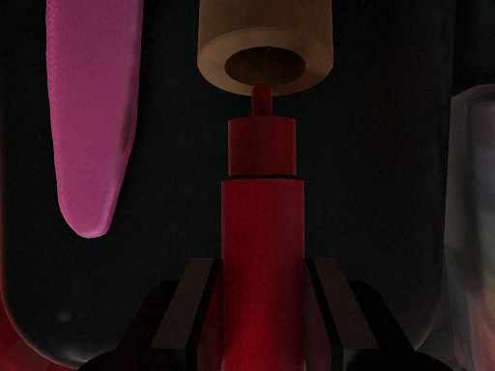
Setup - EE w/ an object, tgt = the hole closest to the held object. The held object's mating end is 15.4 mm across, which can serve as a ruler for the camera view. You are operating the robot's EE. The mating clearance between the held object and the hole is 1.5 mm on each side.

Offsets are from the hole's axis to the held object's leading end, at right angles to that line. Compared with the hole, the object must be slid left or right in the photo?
Right
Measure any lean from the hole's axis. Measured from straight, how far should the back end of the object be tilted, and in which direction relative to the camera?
12°, toward the camera
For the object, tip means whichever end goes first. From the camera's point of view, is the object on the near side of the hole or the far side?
The far side.
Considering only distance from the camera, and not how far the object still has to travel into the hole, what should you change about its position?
Move it closer to the camera
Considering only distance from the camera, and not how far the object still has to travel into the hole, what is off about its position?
It is too far from the camera
